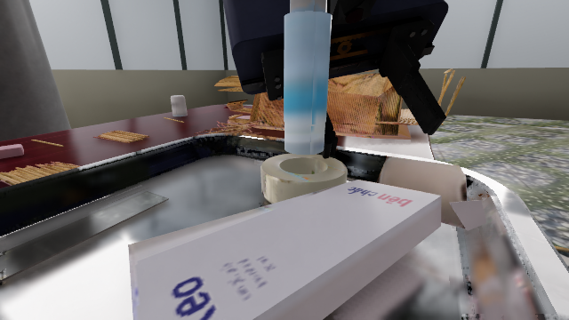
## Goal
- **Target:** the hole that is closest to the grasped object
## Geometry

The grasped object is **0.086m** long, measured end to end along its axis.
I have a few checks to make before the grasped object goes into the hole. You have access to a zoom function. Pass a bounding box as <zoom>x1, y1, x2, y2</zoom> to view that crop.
<zoom>140, 0, 420, 280</zoom>
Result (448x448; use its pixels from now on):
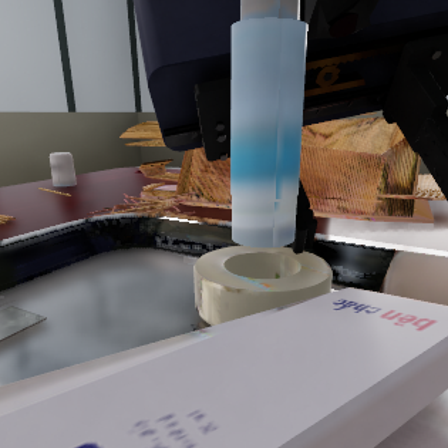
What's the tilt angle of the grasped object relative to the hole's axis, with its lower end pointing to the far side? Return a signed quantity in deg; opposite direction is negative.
-0.2
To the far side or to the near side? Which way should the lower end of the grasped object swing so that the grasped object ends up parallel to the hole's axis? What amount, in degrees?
0.2° to the far side
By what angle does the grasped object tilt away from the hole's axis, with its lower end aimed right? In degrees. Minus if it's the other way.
-0.4
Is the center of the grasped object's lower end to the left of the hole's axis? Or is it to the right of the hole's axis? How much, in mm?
0.1 mm right
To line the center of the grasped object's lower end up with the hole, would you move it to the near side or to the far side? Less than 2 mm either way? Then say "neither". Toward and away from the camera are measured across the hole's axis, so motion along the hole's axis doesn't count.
far side
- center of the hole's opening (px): [262, 264]
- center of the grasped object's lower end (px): [263, 238]
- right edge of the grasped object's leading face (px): [294, 238]
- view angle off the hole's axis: 69.1°
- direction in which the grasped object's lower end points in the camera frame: [0.00, 0.94, 0.33]
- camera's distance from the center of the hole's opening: 14.4 cm
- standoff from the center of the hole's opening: 11.6 mm
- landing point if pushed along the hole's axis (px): [262, 270]
